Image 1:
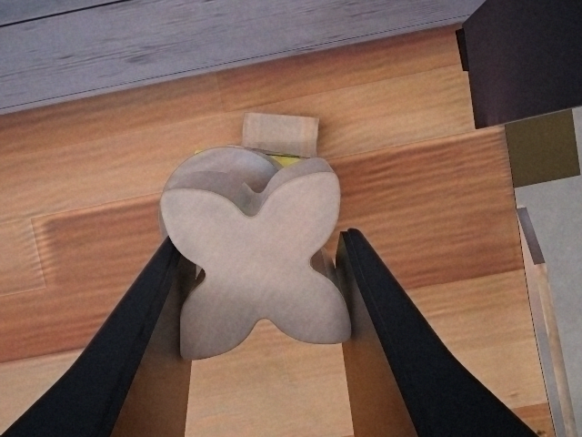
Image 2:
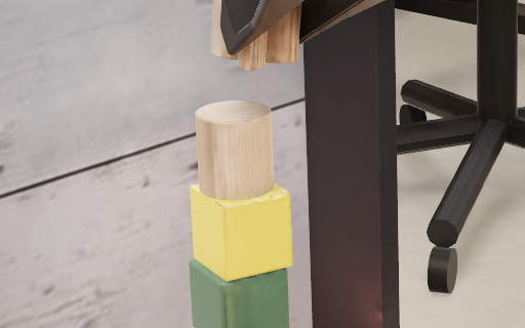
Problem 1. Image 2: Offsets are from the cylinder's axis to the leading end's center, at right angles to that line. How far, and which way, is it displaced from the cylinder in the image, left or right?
8.7 mm right
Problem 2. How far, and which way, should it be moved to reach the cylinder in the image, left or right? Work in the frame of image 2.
8.7 mm left
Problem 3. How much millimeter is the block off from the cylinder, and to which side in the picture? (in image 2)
8.7 mm to the right
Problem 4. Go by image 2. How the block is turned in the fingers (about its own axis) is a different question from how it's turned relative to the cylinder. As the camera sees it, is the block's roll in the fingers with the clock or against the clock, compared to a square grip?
against the clock
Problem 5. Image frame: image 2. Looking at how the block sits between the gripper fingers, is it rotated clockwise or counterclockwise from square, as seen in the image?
Counterclockwise
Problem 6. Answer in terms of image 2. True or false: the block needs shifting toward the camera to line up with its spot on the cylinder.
True
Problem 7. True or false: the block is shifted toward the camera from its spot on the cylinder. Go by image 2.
False
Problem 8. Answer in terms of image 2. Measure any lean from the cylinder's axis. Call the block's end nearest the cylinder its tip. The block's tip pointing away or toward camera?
away
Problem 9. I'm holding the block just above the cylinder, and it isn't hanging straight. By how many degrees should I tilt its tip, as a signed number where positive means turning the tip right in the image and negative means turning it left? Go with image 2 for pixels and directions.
5°
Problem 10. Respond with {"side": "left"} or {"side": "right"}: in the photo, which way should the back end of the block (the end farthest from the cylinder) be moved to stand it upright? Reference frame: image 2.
{"side": "left"}
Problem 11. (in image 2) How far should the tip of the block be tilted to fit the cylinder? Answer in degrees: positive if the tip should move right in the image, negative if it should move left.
+5°
